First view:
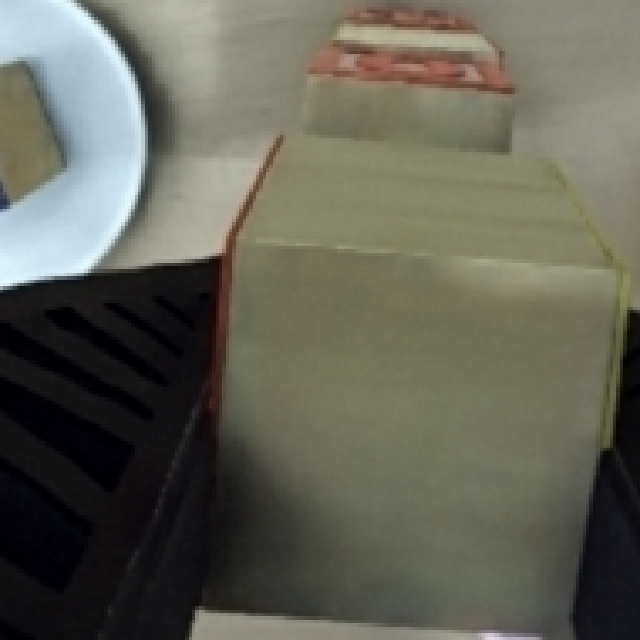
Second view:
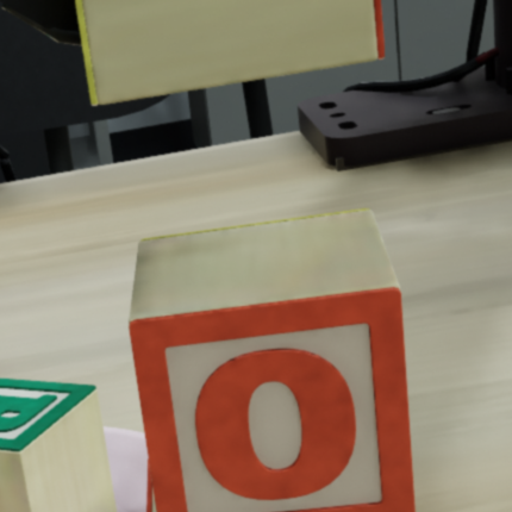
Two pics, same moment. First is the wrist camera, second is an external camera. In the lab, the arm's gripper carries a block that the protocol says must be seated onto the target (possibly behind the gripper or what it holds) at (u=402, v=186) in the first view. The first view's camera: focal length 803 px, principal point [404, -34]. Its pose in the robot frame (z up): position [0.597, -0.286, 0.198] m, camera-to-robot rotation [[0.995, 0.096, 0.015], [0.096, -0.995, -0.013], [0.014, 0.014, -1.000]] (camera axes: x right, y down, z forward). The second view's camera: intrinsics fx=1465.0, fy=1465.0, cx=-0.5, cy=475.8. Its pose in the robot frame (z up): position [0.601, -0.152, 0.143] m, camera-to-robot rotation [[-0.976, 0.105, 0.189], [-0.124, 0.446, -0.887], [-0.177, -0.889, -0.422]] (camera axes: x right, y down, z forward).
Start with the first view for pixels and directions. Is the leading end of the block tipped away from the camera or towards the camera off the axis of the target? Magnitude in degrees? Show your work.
Leading end at [403, 273]
20 mm back along its center line: [407, 376]
If it were straight, that would be at [406, 366]
The difference has a component of 10.8 px away from the camera
At about 11.61 px/mm, that's 10.8 / 11.61 = 0.9 mm
Its rear end leans asin(0.9 / 20) = 3° that way, so its leading end points towards the camera
So: 3° towards
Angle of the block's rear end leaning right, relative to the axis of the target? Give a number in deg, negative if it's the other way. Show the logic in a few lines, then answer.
Leading end at [403, 273]
20 mm back along its center line: [407, 376]
If it were straight, that would be at [406, 366]
The difference has a component of 0.3 px right
At about 11.7 px/mm, that's 0.3 / 11.7 = 0.0 mm
Its rear end leans asin(0.0 / 20) = 0° that way
So: 0
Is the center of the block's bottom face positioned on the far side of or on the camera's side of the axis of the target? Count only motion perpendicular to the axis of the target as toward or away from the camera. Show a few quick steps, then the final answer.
The first view: leading end at [403, 273], target at [402, 186]
The second view: leading end at [234, 62], target at [257, 260]
Let g be the gap along the axis, d the offset away from the first view's camera, and s the offset to the right in the first view
s ≈ -0.2 mm
In the first view it looks 9.2 mm out along the axis: 0.28 g + 0.96 d = 9.2
In the second view it looks 22.1 mm out along the axis: 0.95 g + 0.31 d - 0.04 s = 22.1
Solving: g = 22.2 mm, d = 3.1 mm
So: Far side
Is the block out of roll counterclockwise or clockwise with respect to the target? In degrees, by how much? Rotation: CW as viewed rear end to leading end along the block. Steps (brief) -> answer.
Across its leading end, its midline runs from [267, 261] to [538, 285]
Matched to the target, that would run from [267, 261] to [538, 285]
So it's rolled about 0°
So: 0°
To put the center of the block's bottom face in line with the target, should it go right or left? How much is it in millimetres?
0.2 mm right
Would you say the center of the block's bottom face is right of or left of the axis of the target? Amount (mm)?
0.2 mm left
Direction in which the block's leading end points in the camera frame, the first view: [-0.02, -0.06, 1.00]
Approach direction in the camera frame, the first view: [-0.01, -0.01, 1.00]
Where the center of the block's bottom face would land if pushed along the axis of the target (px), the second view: [254, 252]
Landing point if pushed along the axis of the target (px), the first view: [401, 209]
